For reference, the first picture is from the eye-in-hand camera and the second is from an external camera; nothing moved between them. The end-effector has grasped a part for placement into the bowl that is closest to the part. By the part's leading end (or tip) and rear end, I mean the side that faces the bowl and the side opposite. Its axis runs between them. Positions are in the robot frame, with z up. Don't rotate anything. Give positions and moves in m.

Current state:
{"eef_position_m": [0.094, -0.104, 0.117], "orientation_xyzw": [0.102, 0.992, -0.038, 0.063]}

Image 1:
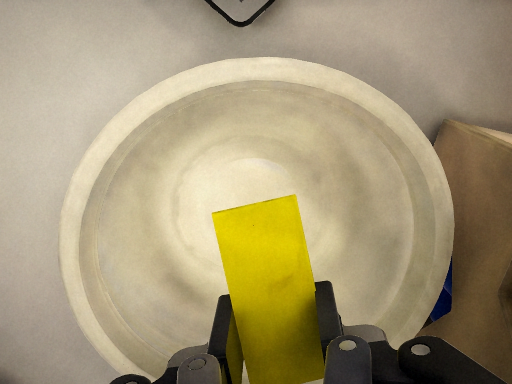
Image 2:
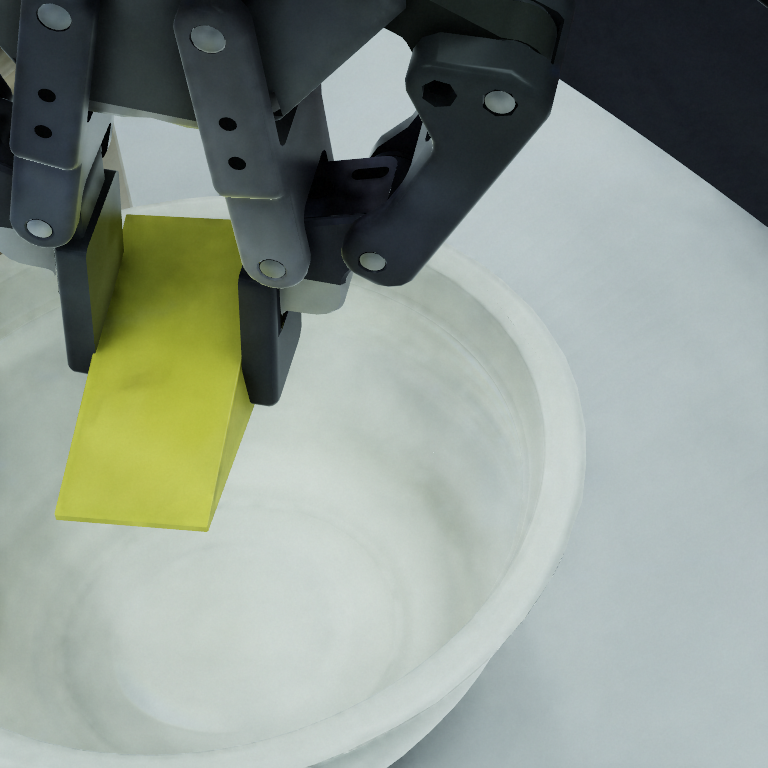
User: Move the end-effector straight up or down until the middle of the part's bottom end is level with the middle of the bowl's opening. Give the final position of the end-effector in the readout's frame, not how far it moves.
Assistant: [0.094, -0.104, 0.104]
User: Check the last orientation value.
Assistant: [0.102, 0.992, -0.038, 0.063]
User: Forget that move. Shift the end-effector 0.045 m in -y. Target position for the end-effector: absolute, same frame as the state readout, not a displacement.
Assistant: [0.094, -0.149, 0.117]
